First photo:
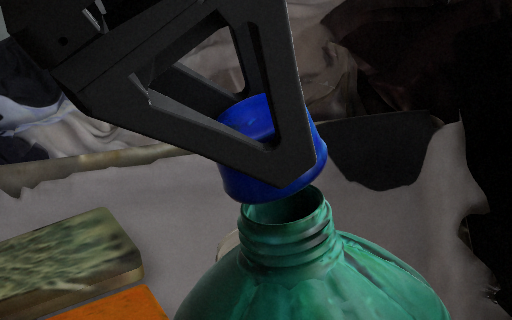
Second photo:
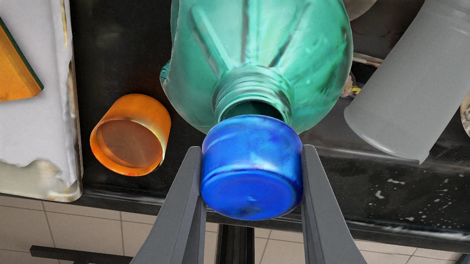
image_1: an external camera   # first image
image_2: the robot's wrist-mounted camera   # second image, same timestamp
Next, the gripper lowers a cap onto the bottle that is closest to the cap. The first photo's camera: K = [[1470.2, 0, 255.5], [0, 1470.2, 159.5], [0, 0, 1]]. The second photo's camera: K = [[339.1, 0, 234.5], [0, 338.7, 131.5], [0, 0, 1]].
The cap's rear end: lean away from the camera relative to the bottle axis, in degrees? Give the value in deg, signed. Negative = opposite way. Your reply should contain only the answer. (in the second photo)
+12
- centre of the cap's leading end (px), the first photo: (276, 171)
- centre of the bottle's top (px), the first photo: (282, 202)
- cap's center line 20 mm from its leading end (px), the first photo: (254, 119)
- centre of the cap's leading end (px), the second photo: (252, 148)
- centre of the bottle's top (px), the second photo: (253, 129)
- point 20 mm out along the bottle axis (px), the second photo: (253, 164)
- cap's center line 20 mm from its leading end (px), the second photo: (251, 197)
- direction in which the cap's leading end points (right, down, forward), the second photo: [0.04, -0.75, 0.66]
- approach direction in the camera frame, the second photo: [0.04, -0.59, 0.81]
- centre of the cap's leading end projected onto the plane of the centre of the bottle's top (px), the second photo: (252, 129)
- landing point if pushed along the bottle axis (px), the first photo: (281, 202)
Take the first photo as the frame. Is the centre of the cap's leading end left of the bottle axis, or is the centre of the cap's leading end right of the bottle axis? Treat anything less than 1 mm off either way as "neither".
neither
